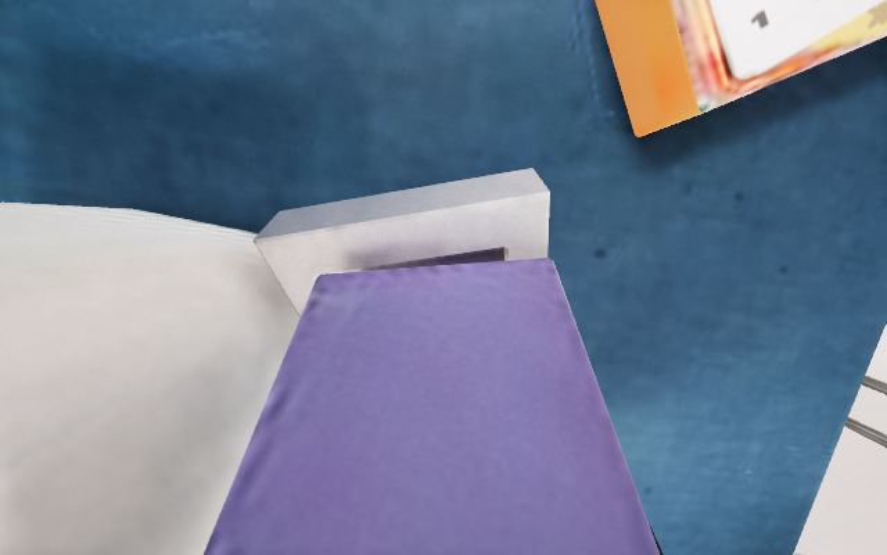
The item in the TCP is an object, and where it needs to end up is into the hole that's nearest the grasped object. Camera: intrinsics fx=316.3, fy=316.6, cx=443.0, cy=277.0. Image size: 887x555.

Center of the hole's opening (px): [427, 333]
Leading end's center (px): [443, 335]
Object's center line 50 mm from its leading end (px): [443, 493]
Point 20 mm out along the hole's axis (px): [425, 373]
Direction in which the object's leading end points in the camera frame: [0.00, -0.69, 0.72]
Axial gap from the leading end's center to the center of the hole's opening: 10.5 mm
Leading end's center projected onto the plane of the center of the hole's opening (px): [443, 315]
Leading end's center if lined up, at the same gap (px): [426, 353]
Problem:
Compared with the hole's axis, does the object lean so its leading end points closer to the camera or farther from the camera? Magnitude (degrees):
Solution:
Closer, 7°
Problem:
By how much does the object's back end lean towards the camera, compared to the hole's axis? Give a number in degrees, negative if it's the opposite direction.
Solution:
-7
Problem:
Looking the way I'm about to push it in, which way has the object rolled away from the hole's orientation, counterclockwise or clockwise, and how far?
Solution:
Clockwise, 5°.
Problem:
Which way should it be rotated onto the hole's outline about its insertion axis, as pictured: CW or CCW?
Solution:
CCW
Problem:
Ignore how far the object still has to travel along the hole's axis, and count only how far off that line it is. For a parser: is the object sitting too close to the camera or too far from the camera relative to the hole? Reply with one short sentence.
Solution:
It is too close to the camera.
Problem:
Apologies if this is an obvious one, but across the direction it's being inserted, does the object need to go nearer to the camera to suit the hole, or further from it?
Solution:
further
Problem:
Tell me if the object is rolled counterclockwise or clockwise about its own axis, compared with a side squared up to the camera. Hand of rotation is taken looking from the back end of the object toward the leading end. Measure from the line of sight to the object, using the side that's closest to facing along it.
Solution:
Counterclockwise
